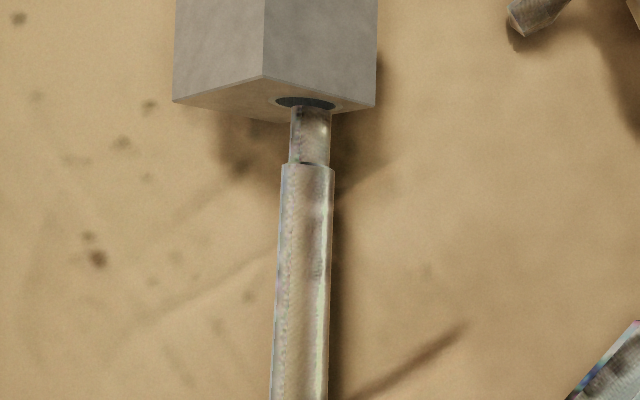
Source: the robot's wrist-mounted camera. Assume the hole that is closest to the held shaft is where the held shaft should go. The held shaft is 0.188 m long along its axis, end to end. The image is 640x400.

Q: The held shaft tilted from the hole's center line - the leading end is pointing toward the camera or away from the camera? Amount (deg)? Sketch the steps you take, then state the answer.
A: Leading end at (311, 110)
50 mm back along its center line: (303, 292)
If it were straight, that would be at (305, 292)
The difference has a component of 0.5 px toward the camera
At about 0.5 px/mm, that's 0.5 / 0.5 = 1.0 mm
Its back end leans asin(1.0 / 50) = 1° that way, so its leading end points away from the camera
Final answer: away, 1°
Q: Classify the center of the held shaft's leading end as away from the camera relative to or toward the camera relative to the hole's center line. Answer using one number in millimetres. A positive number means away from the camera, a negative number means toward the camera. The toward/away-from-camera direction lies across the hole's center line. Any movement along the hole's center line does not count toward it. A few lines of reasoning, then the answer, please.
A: Leading end at (311, 110), hole at (306, 104)
Gap along the axis ≈ 1.6 mm
Pushed straight in, it lands at (312, 104)
Its miss has a component of 0.1 px toward the camera
Scale that way ≈ 0.8 px/mm
Offset = 0.1 / 0.8 = 0.1 mm
Final answer: -0.1
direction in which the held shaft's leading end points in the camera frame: [0.04, -1.00, 0.06]
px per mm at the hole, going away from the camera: 0.8
